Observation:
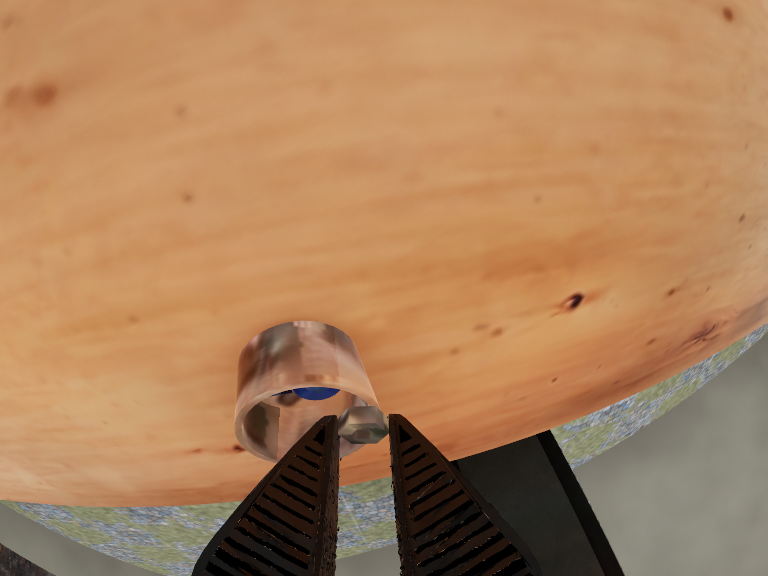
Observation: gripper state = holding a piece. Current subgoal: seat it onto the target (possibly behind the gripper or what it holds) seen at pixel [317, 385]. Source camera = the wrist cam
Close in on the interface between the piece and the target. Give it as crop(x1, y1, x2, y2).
crop(280, 270, 460, 450)
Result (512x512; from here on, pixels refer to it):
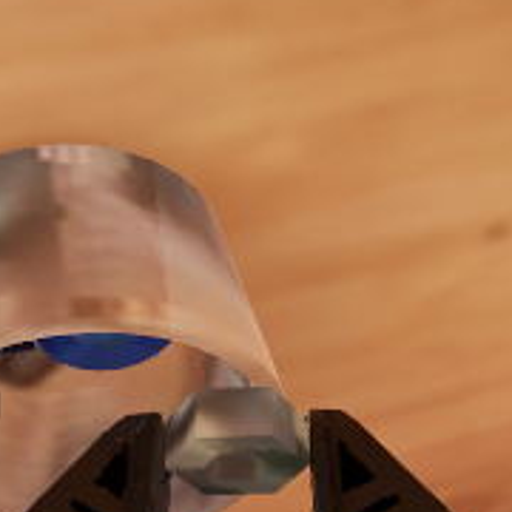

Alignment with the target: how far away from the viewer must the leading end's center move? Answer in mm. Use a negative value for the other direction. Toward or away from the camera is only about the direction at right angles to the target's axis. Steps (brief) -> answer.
Leading end at (236, 419), target at (107, 327)
Gap along the axis ≈ 20.4 mm
Pushed straight on, it lands at (202, 260)
Its miss has a component of 51.7 px toward the viewer
Scale that way ≈ 6.13 px/mm
Offset = 51.7 / 6.13 = 8.4 mm
So: +8.4

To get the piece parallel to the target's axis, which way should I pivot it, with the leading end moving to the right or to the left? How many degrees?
Left, 10°
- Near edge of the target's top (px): (97, 279)
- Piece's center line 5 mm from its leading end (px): (237, 467)
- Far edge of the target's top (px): (117, 370)
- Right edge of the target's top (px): (179, 316)
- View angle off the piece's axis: 60°
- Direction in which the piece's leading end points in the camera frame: [-0.04, -0.65, 0.76]
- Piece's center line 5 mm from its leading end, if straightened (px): (246, 464)
